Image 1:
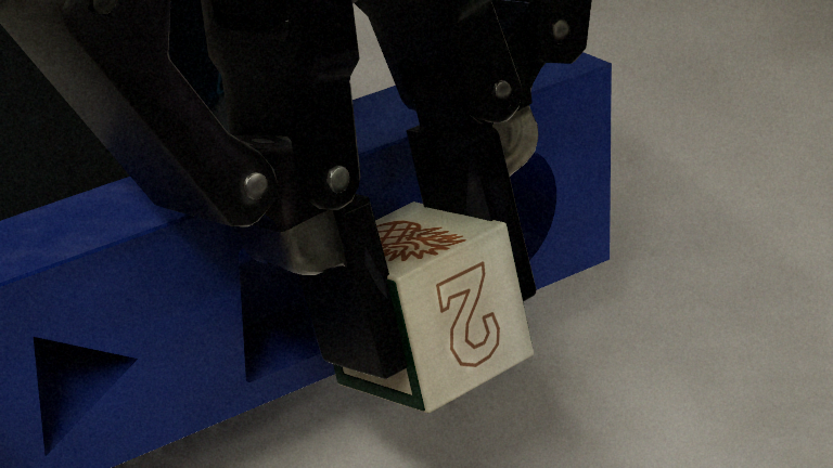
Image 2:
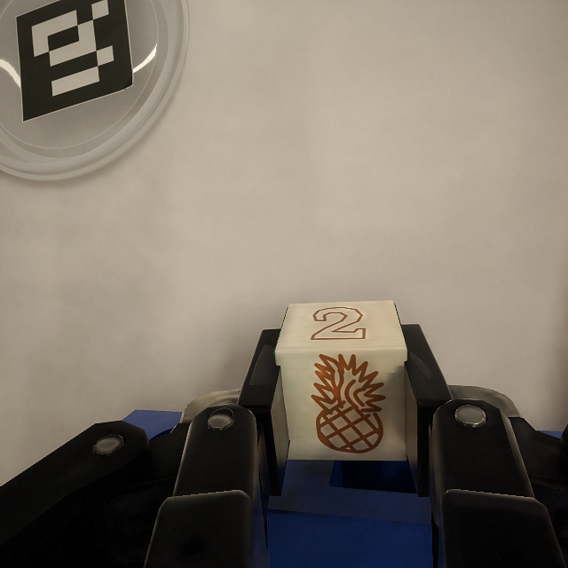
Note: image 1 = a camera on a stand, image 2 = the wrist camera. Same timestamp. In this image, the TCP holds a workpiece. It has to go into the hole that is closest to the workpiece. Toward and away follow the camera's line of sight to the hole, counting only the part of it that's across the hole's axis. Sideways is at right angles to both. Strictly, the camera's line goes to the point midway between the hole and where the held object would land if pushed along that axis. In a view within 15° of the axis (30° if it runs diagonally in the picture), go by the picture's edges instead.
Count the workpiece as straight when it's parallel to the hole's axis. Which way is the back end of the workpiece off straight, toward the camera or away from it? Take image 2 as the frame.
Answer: Toward the camera, by 10°.
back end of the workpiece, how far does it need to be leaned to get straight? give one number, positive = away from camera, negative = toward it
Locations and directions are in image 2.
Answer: +10°
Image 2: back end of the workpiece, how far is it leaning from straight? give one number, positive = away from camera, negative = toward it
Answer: -10°
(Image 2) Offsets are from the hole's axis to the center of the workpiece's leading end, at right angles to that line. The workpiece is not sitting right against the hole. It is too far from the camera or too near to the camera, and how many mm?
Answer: Too far from the camera, by 1 mm.
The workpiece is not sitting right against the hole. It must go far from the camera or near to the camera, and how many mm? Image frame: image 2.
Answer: Near to the camera, by 1 mm.
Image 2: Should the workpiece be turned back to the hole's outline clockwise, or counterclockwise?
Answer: clockwise
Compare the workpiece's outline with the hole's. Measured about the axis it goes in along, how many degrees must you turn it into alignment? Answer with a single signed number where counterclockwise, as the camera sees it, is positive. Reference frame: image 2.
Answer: -5 degrees
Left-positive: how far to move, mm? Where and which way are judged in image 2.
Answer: -12 mm
